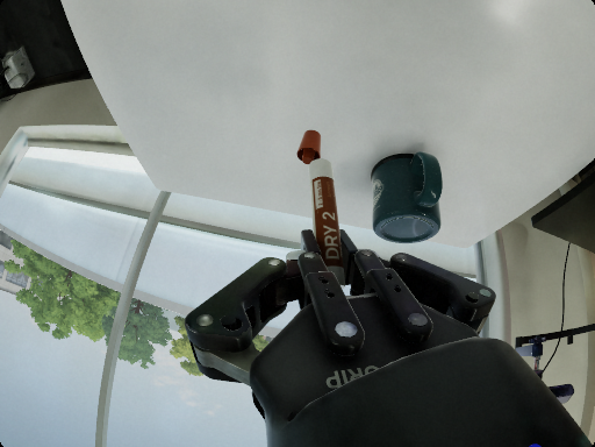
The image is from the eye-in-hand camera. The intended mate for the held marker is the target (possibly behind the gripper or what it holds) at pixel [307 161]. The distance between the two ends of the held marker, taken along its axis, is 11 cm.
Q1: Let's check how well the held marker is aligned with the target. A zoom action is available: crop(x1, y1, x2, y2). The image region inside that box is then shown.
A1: crop(250, 100, 370, 220)
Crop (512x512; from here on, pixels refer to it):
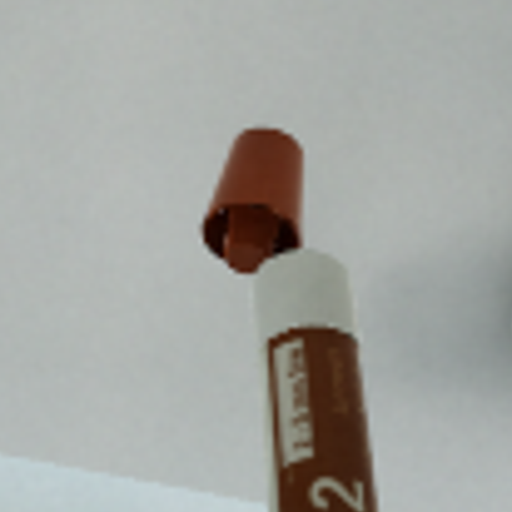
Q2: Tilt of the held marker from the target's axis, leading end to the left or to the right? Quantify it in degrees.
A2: Left, 11 degrees
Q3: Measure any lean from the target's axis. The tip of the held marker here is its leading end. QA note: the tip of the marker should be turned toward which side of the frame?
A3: Right
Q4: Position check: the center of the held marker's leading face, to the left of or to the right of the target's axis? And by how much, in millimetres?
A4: Right, 10.2 mm
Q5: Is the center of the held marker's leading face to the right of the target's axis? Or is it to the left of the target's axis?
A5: Right
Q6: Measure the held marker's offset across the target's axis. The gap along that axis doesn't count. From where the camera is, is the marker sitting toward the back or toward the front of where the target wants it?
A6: front
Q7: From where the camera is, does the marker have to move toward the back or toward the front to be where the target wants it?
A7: back
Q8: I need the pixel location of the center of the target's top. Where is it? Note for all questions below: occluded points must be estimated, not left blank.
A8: (246, 260)
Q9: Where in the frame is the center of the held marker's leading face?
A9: (300, 281)
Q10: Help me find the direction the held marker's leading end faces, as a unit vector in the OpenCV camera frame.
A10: [-0.03, -0.88, 0.47]
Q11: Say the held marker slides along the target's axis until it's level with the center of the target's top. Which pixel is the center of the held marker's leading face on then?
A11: (305, 254)
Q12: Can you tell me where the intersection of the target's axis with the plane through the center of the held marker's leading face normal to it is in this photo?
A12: (240, 287)
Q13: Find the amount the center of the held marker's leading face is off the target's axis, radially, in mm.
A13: 11.2 mm
